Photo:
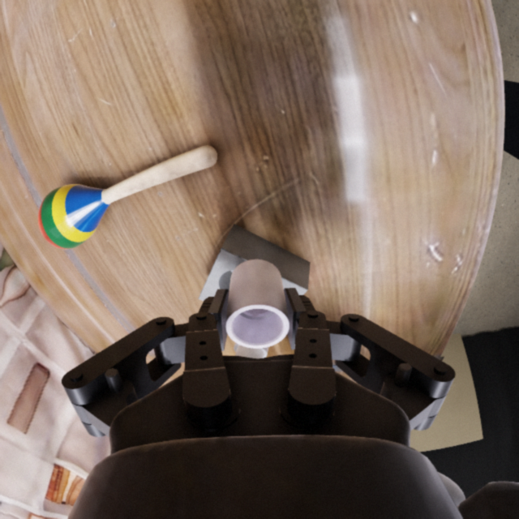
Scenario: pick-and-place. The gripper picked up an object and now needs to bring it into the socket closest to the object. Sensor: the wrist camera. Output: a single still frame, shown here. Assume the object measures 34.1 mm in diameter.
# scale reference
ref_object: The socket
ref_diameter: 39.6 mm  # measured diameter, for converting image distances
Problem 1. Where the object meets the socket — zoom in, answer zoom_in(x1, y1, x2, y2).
zoom_in(220, 140, 410, 330)
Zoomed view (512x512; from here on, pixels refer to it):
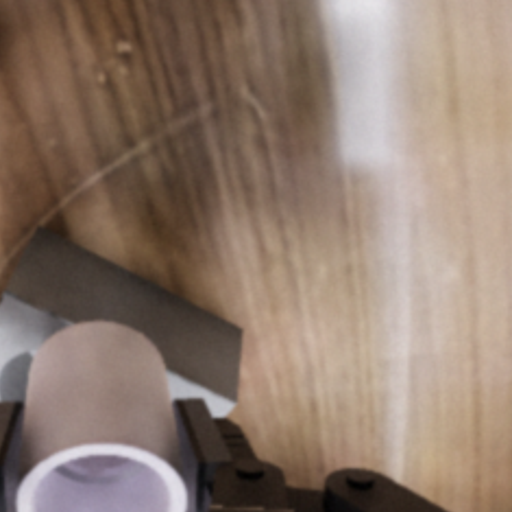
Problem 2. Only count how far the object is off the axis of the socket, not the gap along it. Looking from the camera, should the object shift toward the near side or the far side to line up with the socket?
Far side
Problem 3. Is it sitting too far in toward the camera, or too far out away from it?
Too far in toward the camera
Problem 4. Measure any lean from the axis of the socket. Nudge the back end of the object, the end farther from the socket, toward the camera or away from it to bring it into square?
Away from it
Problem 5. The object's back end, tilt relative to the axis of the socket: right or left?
Right
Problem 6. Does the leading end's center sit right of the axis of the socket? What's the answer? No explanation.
Yes
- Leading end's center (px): [97, 379]
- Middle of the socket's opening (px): [61, 400]
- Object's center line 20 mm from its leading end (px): [99, 431]
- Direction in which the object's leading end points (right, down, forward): [-0.03, -0.51, 0.86]
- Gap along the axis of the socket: 15.6 mm
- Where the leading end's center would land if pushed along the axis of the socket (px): [110, 338]
